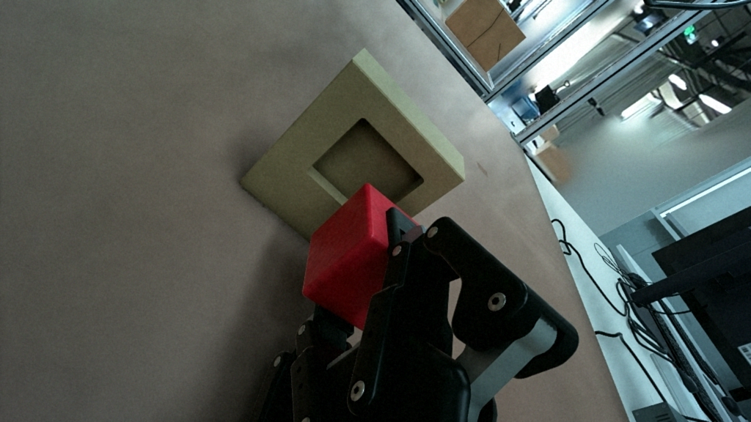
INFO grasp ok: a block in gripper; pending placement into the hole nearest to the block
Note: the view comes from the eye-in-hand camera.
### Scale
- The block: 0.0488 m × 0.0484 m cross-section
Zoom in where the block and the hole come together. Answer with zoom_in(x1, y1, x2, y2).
zoom_in(230, 0, 520, 290)
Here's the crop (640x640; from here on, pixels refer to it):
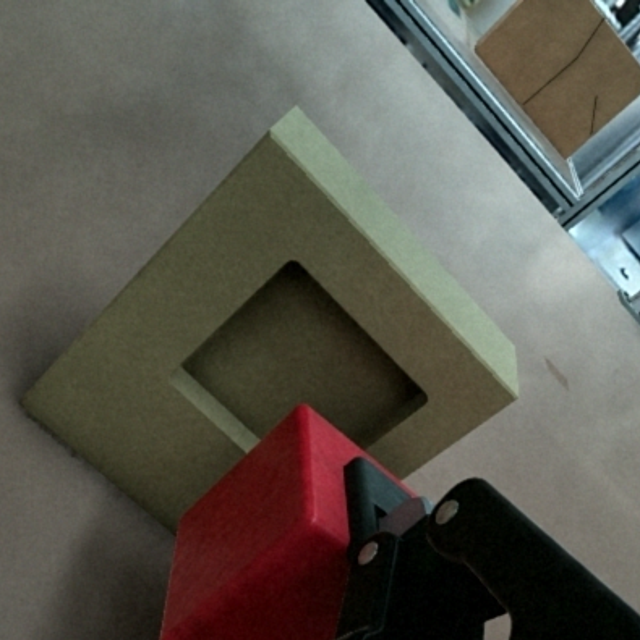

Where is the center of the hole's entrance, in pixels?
(295, 388)

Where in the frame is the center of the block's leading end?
(306, 512)

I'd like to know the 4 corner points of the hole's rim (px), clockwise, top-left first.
(165, 378), (292, 256), (432, 399), (298, 500)

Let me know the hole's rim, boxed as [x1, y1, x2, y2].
[165, 256, 432, 500]

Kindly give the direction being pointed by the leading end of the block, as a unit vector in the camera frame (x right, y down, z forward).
[-0.05, -0.53, 0.85]

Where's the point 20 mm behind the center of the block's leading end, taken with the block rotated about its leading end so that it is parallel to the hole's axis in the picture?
(292, 559)

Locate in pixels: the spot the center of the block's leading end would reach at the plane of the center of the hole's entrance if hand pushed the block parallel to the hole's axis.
(318, 474)

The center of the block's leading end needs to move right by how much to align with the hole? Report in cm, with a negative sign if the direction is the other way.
-1.37

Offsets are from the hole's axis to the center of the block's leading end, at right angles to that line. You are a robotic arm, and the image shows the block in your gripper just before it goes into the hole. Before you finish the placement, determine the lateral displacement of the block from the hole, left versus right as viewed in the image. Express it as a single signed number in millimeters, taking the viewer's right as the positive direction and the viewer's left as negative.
+13.7 mm

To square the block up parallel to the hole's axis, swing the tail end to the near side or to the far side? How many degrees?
far side, 4.0°

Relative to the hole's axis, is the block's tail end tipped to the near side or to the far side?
near side

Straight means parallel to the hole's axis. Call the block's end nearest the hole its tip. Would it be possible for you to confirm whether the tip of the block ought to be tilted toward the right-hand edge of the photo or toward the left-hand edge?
It ought to be tilted toward the right-hand edge.

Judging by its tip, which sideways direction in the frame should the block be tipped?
Right

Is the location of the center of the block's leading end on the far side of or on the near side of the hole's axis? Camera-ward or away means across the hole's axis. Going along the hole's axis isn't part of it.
far side

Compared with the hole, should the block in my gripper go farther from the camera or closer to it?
It should go closer to the camera.
